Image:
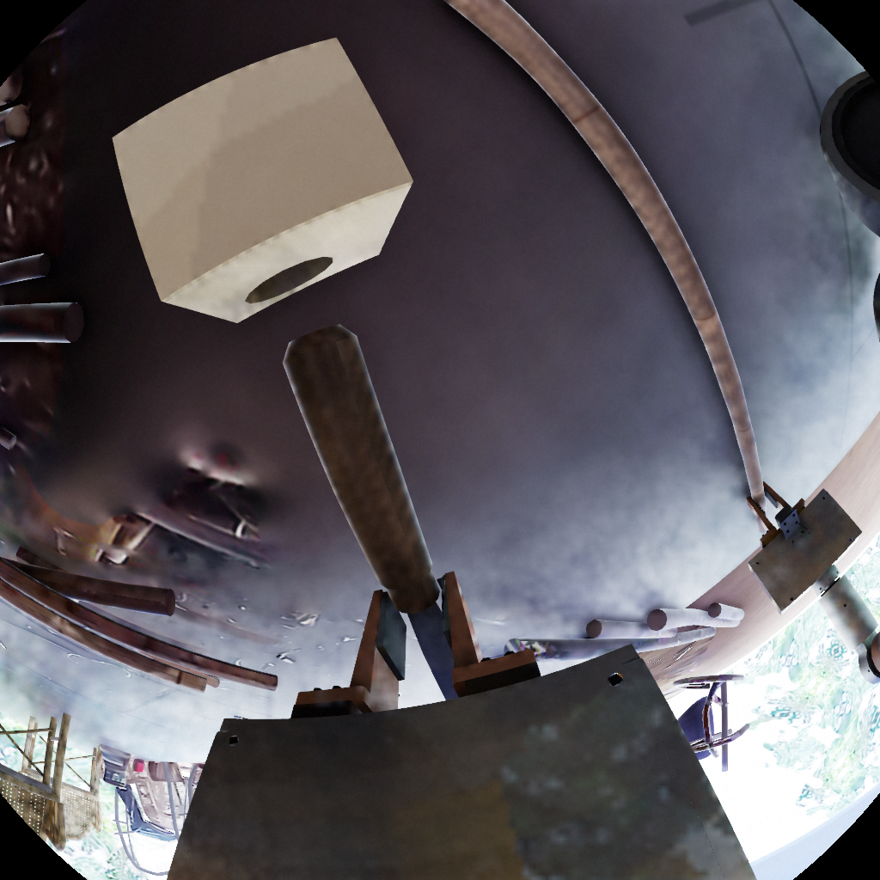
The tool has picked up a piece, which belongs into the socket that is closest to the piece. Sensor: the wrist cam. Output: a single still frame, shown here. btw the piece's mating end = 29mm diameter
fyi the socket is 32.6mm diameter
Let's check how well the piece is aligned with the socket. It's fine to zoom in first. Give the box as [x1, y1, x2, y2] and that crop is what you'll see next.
[120, 230, 520, 630]
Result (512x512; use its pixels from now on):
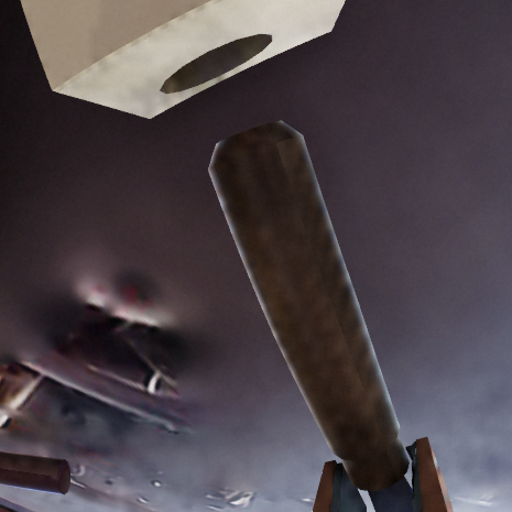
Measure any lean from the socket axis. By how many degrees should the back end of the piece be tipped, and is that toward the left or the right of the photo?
7°, toward the right.
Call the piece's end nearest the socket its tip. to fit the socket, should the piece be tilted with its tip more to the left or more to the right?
left
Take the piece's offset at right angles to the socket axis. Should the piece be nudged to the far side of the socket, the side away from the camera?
No
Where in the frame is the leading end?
(249, 132)
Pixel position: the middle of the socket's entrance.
(216, 64)
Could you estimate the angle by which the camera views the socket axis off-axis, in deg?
77°
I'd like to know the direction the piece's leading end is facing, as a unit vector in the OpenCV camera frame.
[-0.29, -0.91, -0.28]
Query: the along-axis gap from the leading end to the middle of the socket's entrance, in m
0.0195 m
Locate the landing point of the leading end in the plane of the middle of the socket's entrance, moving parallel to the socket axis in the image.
(221, 72)
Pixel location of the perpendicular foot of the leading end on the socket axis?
(246, 129)
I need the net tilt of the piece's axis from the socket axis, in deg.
7°
